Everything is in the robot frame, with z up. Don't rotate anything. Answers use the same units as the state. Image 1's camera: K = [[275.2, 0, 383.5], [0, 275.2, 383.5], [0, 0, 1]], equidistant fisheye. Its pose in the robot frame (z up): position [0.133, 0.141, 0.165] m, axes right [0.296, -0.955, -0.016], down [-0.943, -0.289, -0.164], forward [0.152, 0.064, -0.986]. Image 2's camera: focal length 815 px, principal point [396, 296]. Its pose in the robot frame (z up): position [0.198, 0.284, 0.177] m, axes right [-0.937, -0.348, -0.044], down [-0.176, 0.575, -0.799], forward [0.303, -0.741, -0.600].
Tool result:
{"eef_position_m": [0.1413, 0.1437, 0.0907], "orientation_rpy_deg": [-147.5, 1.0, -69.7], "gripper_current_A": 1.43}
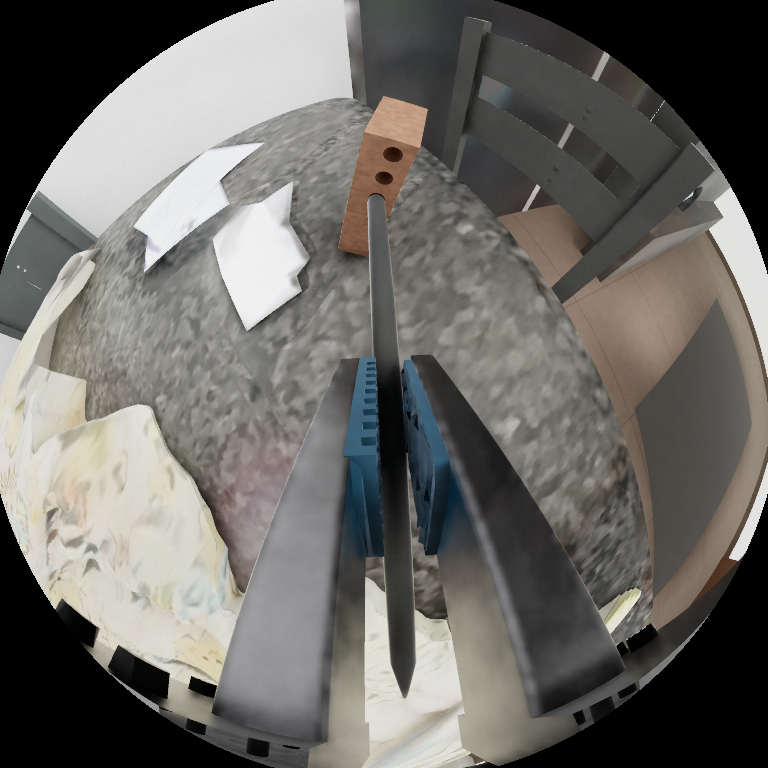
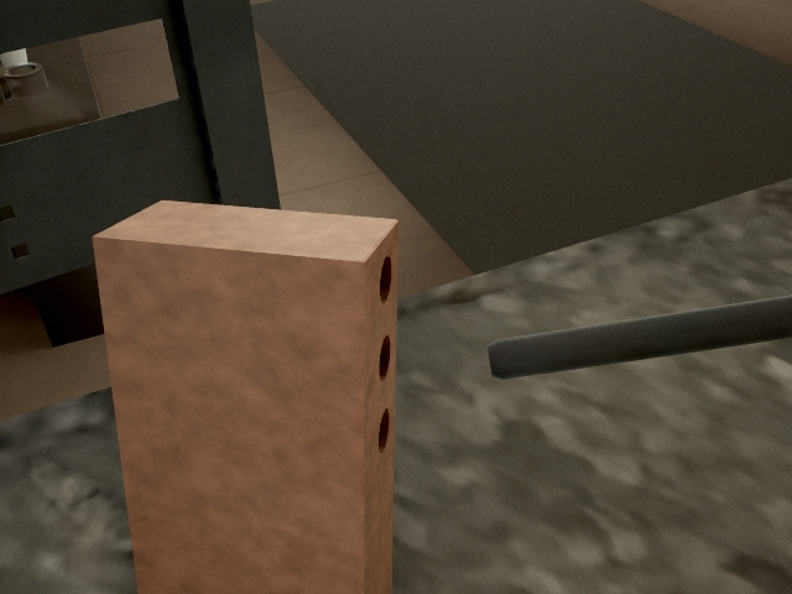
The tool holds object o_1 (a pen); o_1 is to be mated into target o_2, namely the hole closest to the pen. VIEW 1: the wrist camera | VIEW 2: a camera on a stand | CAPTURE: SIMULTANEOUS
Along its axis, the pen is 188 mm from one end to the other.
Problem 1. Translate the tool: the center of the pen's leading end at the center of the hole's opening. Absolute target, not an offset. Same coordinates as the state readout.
[0.1611, 0.1461, 0.0883]
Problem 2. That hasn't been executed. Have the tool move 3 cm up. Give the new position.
[0.1413, 0.1437, 0.1207]
